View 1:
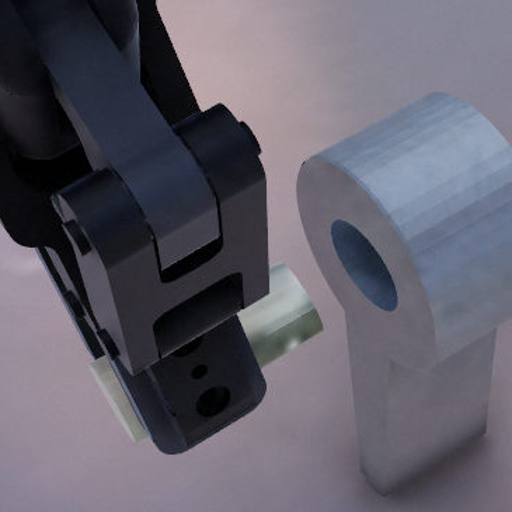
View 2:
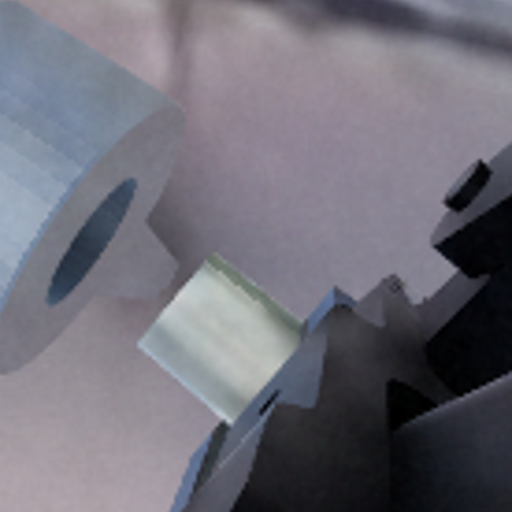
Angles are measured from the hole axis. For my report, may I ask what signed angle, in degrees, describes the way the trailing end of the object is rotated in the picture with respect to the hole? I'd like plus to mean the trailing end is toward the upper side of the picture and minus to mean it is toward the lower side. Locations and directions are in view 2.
-5°
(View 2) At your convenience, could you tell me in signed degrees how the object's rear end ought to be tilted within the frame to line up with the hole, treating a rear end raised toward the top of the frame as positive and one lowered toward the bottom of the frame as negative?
+5°
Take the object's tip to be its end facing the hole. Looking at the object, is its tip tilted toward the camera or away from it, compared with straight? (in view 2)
toward
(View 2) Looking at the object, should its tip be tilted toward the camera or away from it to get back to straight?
away
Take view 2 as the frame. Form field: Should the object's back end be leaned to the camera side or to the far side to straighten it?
The back end should be leaned 8° to the camera side.
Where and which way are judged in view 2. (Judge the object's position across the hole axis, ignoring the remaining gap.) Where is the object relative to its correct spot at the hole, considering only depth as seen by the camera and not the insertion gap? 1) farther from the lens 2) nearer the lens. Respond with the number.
2
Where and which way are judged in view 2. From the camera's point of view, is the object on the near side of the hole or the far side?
The near side.
